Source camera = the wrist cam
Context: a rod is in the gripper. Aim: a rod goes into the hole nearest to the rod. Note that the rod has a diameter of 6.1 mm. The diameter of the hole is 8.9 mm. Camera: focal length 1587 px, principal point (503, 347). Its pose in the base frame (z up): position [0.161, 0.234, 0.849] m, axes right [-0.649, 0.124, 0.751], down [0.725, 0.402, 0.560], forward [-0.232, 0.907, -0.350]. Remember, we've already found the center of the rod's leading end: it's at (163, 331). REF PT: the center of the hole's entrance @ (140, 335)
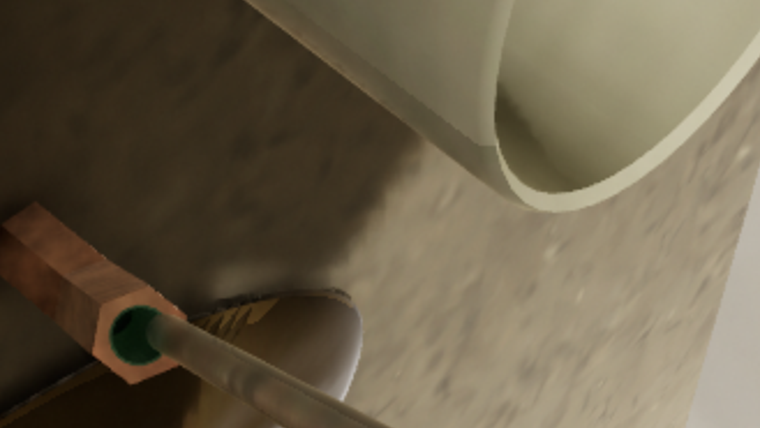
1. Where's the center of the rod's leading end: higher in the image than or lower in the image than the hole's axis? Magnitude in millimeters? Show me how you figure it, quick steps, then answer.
Leading end at (163, 331), hole at (140, 335)
Gap along the axis ≈ 0.2 mm
Pushed straight in, it lands at (163, 331)
Its miss has a component of 2.0 px toward the top of the picture
Scale that way ≈ 6.18 px/mm
Offset = 2.0 / 6.18 = 0.3 mm
Answer: Higher, 0.3 mm
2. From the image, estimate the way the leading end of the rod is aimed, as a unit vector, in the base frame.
[-0.03, 0.69, -0.72]
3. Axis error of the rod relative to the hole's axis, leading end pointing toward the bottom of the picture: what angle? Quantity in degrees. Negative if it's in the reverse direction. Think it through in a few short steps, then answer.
Leading end at (163, 331)
50 mm back along its center line: (258, 385)
If it were straight, that would be at (254, 394)
The difference has a component of 8.9 px toward the top of the picture
At about 7.42 px/mm, that's 8.9 / 7.42 = 1.2 mm
Its tail end leans asin(1.2 / 50) = 1° that way, so its leading end points toward the bottom of the picture
Answer: 1
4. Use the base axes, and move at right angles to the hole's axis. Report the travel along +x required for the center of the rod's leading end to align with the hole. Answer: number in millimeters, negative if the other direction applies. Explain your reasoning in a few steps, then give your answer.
Move right ≈ -3.7 mm, along [-0.74, 0.46, 0.49]
Move toward the bottom of the picture ≈ 0.3 mm, along [0.67, 0.57, 0.48]
x: -3.7 × -0.74 + 0.3 × 0.67 = 2.9 mm
Answer: 2.9
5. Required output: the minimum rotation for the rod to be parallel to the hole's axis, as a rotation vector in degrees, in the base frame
[-1, 1, 1]
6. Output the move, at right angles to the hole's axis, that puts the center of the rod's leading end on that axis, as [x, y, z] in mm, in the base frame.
[3.0, -1.5, -1.7]
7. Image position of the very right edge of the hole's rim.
(168, 333)
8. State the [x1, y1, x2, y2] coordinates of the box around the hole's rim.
[112, 307, 167, 362]
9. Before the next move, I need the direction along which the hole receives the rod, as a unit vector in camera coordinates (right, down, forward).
[-0.43, -0.17, 0.89]
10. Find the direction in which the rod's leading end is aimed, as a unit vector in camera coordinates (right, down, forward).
[-0.44, -0.15, 0.89]
